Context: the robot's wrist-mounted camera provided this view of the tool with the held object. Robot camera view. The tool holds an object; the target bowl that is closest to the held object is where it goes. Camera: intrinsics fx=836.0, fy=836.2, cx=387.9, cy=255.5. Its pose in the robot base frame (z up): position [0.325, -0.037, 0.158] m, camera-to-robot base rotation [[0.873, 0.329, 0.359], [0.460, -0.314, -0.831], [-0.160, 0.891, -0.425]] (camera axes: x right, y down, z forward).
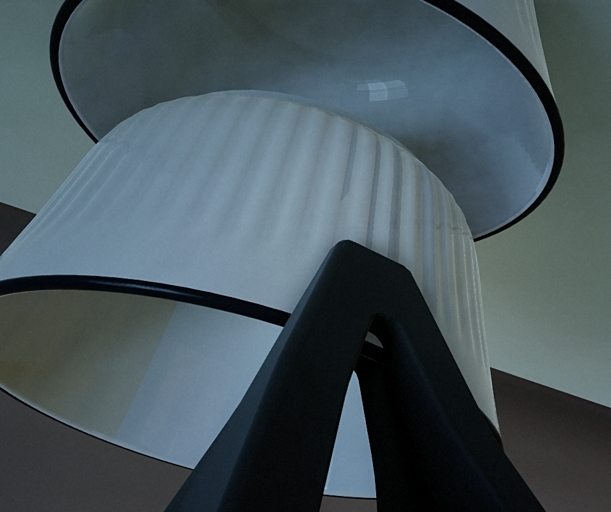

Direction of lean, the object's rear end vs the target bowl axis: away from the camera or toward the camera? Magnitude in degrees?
Toward, 4°
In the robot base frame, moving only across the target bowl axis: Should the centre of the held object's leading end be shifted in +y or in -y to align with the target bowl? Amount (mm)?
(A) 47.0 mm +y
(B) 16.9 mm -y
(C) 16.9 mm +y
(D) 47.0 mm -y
C
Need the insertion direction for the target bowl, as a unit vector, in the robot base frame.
[0.00, 0.00, -1.00]
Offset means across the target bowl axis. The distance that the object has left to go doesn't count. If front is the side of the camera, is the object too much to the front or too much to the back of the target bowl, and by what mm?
Too much to the back, 17.6 mm.
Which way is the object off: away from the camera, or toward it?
away
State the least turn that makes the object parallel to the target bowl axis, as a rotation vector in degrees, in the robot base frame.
[3, 3, 0]
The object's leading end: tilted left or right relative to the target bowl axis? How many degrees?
Right, 2°
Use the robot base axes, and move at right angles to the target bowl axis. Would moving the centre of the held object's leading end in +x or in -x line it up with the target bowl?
-x
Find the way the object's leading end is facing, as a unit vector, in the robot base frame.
[0.05, -0.05, -1.00]
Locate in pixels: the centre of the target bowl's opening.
(307, 140)
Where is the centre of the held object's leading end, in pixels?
(295, 189)
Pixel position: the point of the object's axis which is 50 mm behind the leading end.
(239, 382)
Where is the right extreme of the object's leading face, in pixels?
(437, 230)
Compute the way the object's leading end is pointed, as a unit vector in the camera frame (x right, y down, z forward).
[0.18, -0.85, 0.49]
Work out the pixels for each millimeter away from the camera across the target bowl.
2.4
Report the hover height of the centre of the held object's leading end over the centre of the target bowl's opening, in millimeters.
3.4 mm
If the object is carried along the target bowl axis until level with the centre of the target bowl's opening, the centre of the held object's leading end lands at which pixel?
(298, 177)
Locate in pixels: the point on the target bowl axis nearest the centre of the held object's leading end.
(304, 153)
